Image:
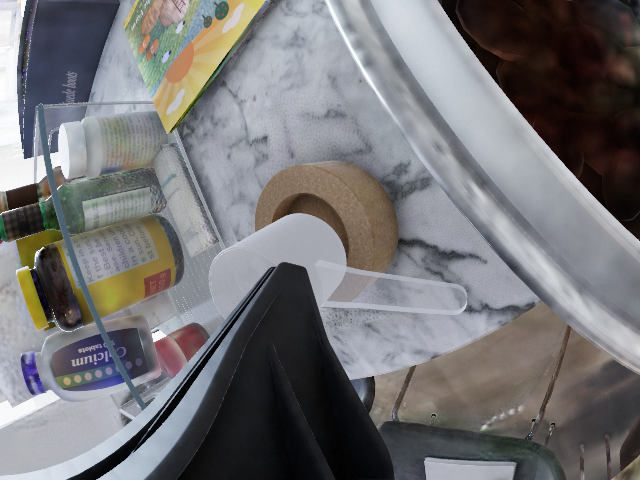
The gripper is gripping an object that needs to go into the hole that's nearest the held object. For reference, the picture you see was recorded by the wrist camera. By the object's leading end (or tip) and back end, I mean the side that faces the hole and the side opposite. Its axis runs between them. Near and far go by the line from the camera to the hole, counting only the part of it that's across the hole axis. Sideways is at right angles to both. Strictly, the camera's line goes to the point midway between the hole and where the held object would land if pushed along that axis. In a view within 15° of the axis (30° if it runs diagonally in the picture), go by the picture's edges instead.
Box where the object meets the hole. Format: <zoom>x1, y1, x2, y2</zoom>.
<zoom>230, 150, 410, 330</zoom>
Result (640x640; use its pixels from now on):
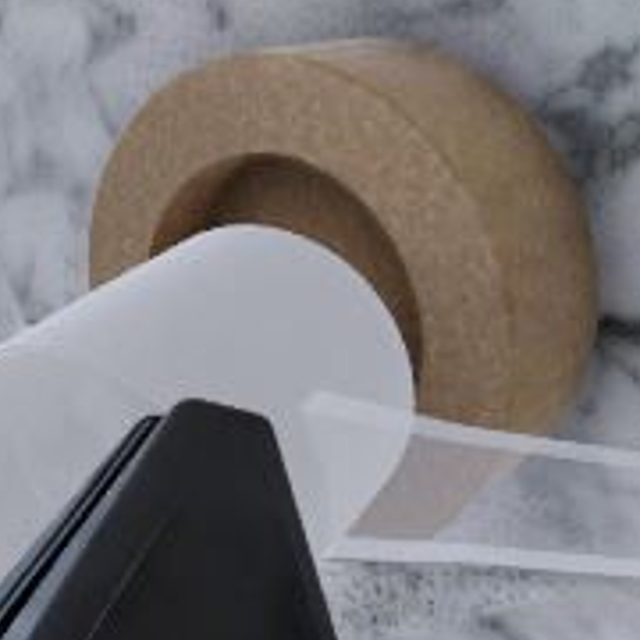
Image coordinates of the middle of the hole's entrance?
[272, 320]
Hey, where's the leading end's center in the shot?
[275, 369]
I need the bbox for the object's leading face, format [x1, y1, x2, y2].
[148, 224, 417, 503]
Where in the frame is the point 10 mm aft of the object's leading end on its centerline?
[241, 397]
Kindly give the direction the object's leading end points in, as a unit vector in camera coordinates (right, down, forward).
[0.43, -0.35, 0.83]
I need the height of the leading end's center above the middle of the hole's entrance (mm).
5.4 mm
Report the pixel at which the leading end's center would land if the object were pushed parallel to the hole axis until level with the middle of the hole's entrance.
[297, 358]
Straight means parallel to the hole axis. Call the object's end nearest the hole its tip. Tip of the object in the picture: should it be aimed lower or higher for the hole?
lower
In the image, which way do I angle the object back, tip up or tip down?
Tip down
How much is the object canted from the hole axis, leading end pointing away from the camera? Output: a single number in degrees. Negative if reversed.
6
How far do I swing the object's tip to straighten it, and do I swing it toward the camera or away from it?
6°, toward the camera
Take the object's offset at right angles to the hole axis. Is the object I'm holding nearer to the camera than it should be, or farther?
It's nearer than it should be.
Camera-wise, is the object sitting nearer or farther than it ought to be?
nearer
